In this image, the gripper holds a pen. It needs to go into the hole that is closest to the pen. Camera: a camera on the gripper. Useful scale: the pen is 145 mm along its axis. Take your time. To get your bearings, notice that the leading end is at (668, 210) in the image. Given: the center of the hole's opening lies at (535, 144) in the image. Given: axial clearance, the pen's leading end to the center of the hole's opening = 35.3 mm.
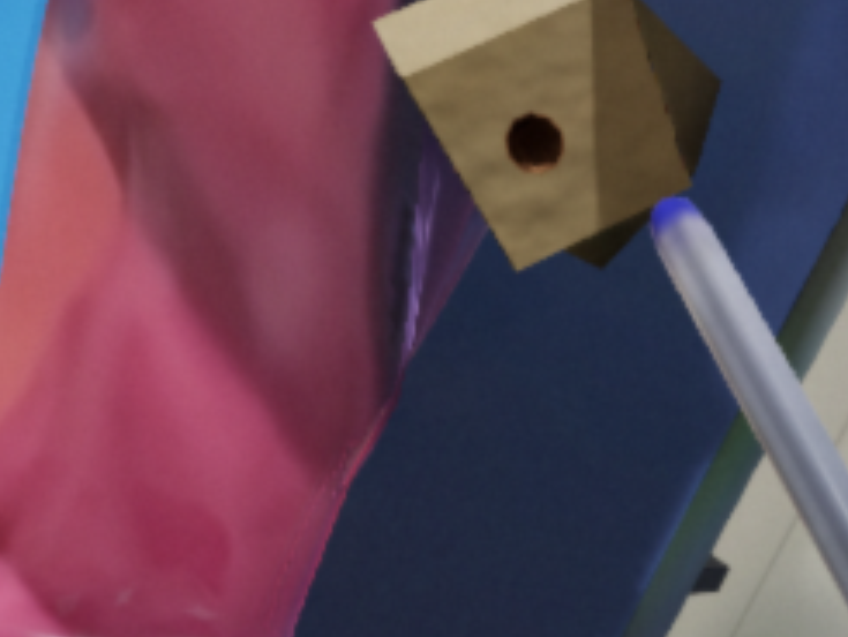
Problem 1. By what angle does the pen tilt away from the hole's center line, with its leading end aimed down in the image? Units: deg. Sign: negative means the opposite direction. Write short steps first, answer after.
Leading end at (668, 210)
50 mm back along its center line: (818, 481)
If it were straight, that would be at (826, 405)
The difference has a component of 90.8 px down in the image
At about 5.54 px/mm, that's 90.8 / 5.54 = 16.4 mm
Its tail end leans asin(16.4 / 50) = 19° that way, so its leading end points up in the image
Answer: -19
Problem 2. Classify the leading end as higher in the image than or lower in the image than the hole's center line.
higher
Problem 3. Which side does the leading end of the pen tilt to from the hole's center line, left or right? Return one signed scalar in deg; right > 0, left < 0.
-1
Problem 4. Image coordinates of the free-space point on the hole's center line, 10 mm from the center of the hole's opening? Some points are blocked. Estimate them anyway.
(552, 169)
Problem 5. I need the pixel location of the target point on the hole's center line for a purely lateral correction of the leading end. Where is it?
(601, 241)
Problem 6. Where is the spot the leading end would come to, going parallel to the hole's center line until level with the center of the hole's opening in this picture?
(594, 118)
